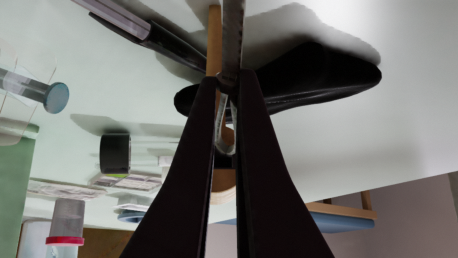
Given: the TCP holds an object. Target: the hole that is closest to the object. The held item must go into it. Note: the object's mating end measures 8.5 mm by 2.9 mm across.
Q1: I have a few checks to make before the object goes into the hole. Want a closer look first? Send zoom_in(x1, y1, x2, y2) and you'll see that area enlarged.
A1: zoom_in(170, 100, 270, 200)
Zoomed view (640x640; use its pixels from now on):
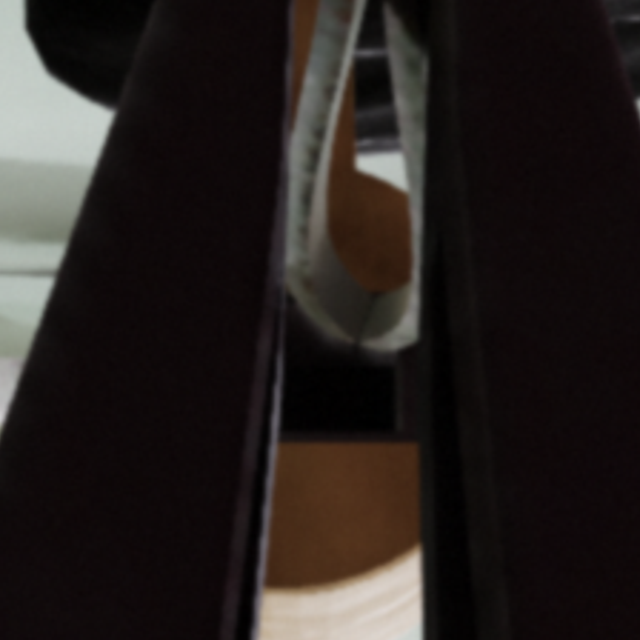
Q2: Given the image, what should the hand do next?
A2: Tilt the object's rear end 7° towards the camera, pivoting on its leading end. Twist it 19° counterclockwise, as seen from its rear end. Shift the object 4.4 mm left. Then guide it straight in.
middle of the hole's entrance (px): [284, 366]
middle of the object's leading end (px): [365, 320]
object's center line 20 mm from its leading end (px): [373, 136]
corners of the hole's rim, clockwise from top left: [169, 304], [400, 303], [402, 430], [166, 431]
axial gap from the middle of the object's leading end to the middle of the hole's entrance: 7.5 mm
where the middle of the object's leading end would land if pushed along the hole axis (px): [363, 362]
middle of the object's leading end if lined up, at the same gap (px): [282, 325]
